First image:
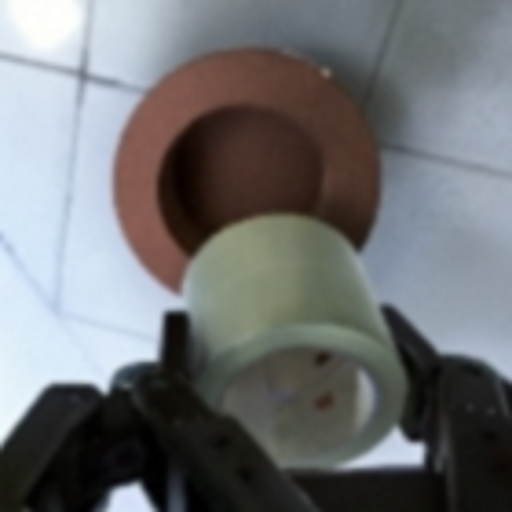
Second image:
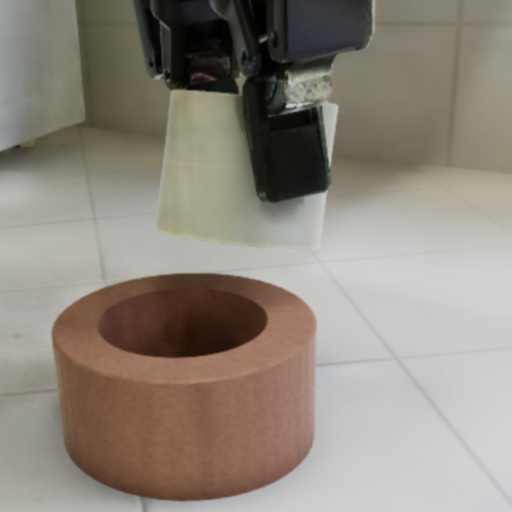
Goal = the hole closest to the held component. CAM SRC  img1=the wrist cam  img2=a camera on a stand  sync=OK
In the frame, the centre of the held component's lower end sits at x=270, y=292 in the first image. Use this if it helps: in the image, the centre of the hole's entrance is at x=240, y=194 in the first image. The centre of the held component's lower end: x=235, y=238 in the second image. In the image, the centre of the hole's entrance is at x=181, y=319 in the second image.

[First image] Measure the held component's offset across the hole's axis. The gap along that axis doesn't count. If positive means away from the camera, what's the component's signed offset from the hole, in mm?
+24 mm

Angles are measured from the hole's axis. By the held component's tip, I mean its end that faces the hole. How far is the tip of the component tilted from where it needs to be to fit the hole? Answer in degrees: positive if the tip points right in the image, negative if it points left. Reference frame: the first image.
-12°

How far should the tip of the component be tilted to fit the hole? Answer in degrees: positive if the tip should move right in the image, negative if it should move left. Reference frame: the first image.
+12°

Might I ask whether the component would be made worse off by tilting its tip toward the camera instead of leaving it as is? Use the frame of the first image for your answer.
Yes
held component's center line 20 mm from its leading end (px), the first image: x=280, y=334
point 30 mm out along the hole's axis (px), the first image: x=232, y=220
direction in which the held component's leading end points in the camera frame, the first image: [0.01, -0.62, 0.79]
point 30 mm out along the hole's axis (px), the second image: x=177, y=236
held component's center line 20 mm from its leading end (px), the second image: x=243, y=181
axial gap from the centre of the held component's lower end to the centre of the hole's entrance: 21 mm
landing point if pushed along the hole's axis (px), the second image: x=237, y=294
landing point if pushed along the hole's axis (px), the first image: x=272, y=268

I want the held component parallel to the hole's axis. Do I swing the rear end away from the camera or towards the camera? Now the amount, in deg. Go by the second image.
15° towards

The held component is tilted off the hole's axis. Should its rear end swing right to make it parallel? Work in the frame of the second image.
no

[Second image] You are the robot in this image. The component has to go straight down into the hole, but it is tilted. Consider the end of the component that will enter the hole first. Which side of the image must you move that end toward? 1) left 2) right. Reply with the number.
2
